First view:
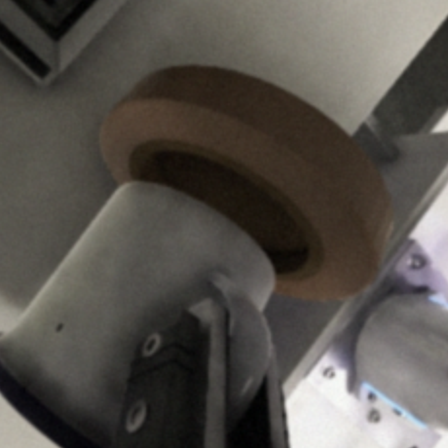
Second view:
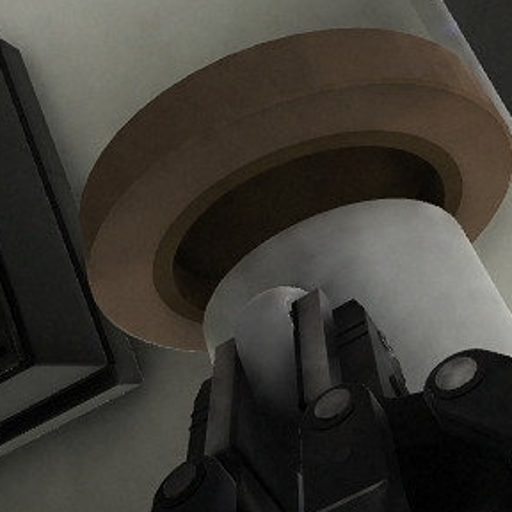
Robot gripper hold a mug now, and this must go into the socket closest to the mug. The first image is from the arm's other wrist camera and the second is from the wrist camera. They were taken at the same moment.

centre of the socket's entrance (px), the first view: (215, 219)
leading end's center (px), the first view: (195, 234)
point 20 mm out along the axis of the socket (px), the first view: (192, 255)
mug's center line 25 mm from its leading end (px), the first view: (166, 280)
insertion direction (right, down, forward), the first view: [0.54, -0.76, 0.35]
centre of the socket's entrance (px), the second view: (312, 244)
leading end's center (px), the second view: (330, 279)
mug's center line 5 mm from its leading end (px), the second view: (336, 293)
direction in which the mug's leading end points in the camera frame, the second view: [-0.34, -0.78, 0.52]
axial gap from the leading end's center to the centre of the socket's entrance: 8.7 mm
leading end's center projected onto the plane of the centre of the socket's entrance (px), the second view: (321, 255)
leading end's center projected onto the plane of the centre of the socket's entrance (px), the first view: (204, 219)
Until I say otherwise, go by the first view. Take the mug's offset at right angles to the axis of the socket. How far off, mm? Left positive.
3.9 mm
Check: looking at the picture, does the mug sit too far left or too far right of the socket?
Too far left
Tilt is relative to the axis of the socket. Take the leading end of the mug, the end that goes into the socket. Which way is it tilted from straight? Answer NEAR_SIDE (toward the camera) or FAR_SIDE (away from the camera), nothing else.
NEAR_SIDE
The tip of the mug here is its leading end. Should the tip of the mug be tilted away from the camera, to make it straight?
Yes
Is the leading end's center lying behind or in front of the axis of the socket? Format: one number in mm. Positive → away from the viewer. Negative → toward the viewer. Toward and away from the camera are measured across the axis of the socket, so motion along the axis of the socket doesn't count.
6.9
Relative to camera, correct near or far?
Near
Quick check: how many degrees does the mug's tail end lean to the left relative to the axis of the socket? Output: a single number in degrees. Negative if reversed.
-1
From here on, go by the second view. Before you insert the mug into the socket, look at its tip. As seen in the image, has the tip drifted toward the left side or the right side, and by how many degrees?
The left side, 2 degrees
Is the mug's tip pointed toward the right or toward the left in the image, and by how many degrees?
Toward the left, 2°
